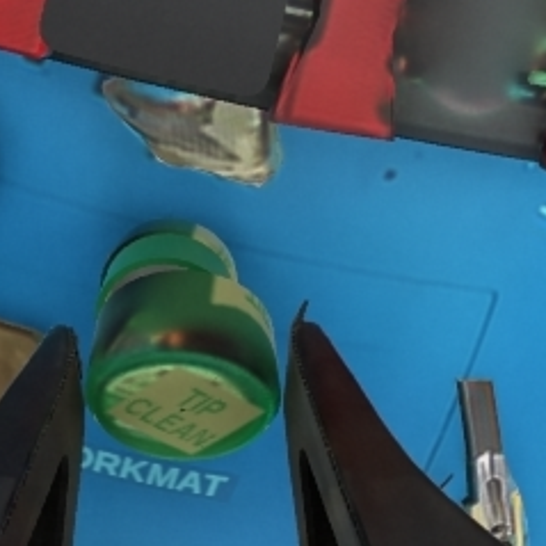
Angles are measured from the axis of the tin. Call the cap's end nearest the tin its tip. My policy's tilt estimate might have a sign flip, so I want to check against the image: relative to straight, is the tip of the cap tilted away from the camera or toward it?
The tip is tilted toward the camera.
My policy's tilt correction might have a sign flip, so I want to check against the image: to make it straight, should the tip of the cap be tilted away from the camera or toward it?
The tip should be tilted away from the camera.
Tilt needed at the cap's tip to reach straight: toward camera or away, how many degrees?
Away, 16°
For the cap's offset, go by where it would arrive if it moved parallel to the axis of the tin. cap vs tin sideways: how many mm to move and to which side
3.5 mm, left
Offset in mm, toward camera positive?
2.3 mm
